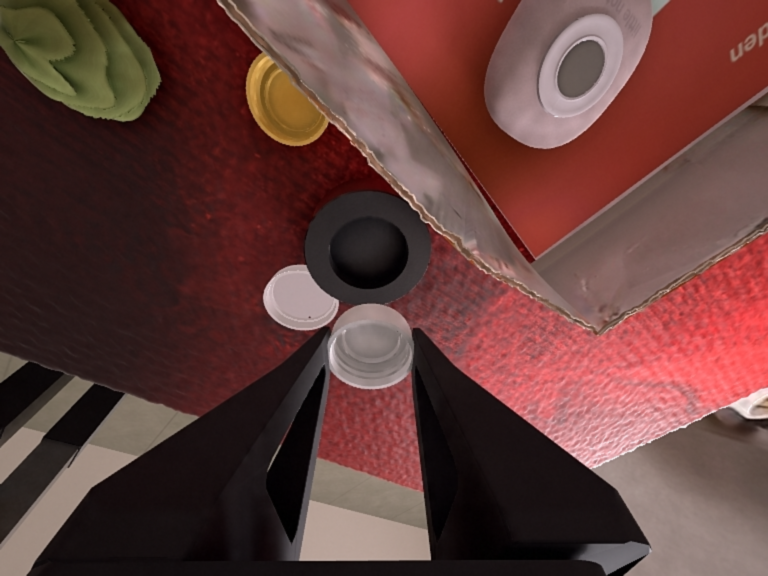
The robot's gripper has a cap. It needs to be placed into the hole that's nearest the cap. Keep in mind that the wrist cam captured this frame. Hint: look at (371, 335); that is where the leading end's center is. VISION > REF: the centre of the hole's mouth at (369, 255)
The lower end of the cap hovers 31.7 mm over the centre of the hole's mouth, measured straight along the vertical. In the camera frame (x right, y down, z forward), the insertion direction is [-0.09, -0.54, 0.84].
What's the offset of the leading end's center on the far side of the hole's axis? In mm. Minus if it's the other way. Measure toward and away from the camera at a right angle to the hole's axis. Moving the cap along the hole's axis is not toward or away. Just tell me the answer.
22.3
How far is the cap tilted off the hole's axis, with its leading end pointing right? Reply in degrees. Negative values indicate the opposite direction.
4
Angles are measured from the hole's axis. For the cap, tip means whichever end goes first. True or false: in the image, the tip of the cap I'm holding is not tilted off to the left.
True
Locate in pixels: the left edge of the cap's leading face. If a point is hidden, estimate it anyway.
(333, 337)
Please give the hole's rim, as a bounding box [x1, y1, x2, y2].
[328, 216, 408, 289]
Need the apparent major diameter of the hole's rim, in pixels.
80 px
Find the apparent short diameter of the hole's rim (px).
72 px
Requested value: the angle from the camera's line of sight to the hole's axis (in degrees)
26°
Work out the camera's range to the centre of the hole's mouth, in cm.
13.5 cm
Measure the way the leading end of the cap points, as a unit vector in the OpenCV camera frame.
[-0.01, -0.46, 0.89]
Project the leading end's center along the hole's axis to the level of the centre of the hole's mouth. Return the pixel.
(368, 294)
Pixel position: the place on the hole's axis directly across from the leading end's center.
(372, 291)
